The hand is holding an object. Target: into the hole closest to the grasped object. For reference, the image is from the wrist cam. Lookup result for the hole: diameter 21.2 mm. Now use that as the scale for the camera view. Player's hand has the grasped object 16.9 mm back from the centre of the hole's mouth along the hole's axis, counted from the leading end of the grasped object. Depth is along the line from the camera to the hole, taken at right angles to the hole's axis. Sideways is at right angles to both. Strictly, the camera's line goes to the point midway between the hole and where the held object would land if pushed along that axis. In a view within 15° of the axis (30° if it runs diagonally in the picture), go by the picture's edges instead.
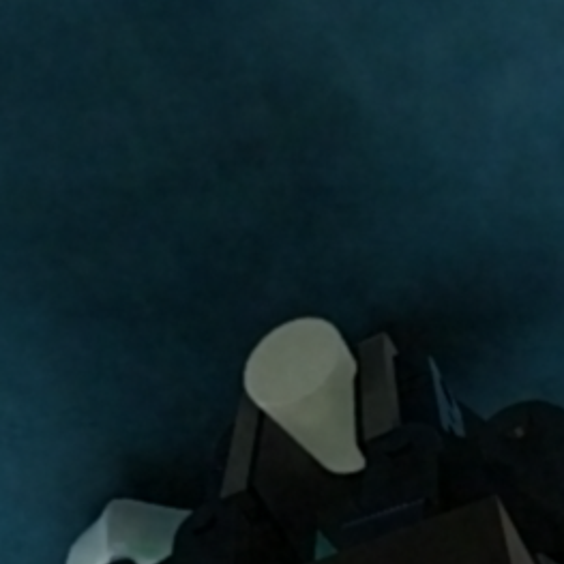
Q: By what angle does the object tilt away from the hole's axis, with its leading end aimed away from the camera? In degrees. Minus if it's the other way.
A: -4

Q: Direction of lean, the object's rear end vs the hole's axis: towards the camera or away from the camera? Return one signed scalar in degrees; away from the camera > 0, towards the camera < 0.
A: 4
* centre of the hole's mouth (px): (390, 474)
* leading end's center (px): (353, 439)
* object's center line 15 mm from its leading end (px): (320, 397)
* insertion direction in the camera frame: [0.50, 0.54, 0.68]
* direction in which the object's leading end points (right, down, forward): [0.49, 0.61, 0.63]
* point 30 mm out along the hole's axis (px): (327, 404)
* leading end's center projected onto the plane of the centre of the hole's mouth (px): (387, 476)
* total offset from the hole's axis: 0.8 mm
